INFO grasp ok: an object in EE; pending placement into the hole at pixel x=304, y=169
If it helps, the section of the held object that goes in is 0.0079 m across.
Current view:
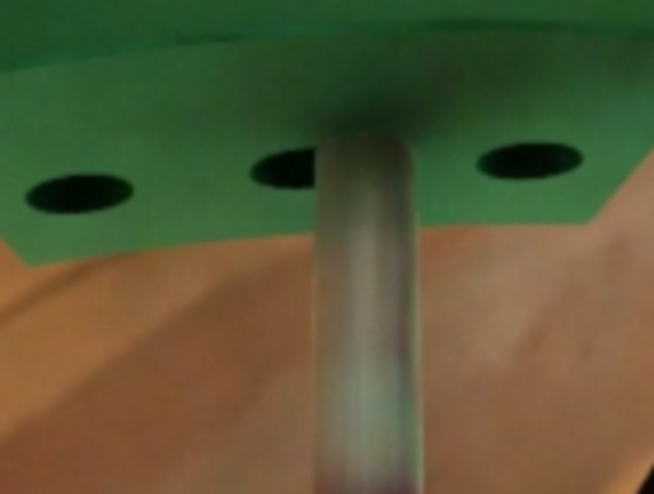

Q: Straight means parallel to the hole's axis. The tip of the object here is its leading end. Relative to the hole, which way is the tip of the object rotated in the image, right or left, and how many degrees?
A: Right, 4 degrees
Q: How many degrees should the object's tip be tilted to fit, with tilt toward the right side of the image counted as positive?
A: -4°
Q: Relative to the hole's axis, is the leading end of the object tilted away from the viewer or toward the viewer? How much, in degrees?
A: away, 10 degrees
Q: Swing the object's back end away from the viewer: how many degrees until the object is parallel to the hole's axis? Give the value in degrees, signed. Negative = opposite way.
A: 10
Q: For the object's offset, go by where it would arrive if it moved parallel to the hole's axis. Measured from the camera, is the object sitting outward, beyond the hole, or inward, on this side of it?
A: Inward
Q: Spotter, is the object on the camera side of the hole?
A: Yes
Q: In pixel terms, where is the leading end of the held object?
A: (365, 154)
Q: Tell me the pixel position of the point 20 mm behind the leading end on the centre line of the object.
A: (366, 389)
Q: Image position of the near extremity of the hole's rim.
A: (301, 148)
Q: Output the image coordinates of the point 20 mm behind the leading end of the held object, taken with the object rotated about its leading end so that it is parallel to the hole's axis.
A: (385, 400)
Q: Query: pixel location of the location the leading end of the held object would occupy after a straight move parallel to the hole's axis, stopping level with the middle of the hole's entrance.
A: (364, 132)
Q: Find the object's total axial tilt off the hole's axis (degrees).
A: 11 degrees
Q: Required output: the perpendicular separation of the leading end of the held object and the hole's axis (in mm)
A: 8.6 mm
